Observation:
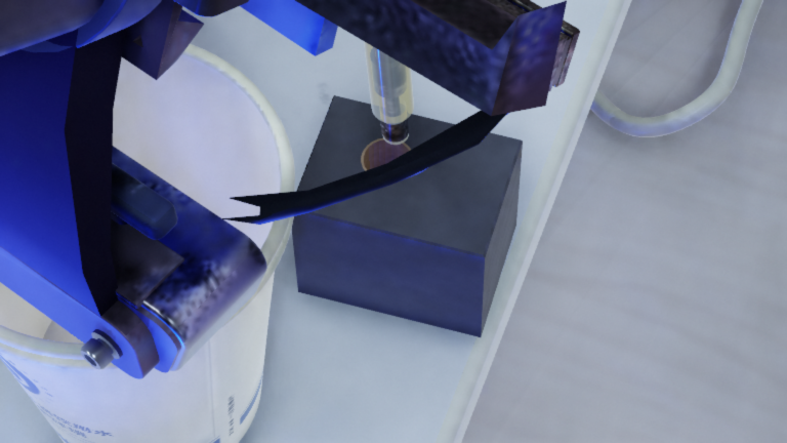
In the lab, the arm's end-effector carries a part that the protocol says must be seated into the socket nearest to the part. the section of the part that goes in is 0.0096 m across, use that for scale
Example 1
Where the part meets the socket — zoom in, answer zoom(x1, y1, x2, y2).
zoom(320, 30, 490, 200)
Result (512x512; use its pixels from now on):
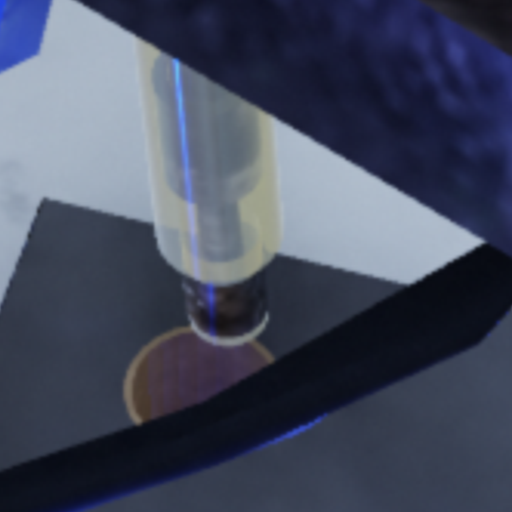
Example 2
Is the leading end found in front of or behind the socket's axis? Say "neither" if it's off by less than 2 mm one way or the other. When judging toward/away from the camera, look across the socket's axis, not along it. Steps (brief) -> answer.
Leading end at (229, 314), socket at (204, 389)
Gap along the axis ≈ 2.0 mm
Pushed straight in, it lands at (229, 329)
Its miss has a component of 60.3 px away from the viewer
Scale that way ≈ 10.76 px/mm
Offset = 60.3 / 10.76 = 5.6 mm
Answer: behind
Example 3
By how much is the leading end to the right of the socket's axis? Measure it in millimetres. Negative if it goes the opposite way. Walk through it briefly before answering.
Leading end at (229, 314), socket at (204, 389)
Gap along the axis ≈ 2.0 mm
Pushed straight in, it lands at (229, 329)
Its miss has a component of 26.8 px to the right
Scale that way ≈ 13.0 px/mm
Offset = 26.8 / 13.0 = 2.1 mm
Answer: +2.1
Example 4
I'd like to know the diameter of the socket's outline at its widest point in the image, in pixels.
146 px
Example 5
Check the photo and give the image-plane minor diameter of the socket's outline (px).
119 px
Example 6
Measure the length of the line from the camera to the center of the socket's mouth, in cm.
45.6 cm
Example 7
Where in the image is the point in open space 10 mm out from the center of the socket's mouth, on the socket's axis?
(201, 315)
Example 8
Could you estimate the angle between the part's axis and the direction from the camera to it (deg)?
35 deg
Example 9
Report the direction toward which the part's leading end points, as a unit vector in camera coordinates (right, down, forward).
[0.06, 0.53, 0.84]
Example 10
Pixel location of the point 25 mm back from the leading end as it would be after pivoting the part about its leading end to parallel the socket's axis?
(225, 120)
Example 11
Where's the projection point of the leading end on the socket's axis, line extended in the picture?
(203, 375)
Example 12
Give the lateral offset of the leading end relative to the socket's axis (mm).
6.0 mm
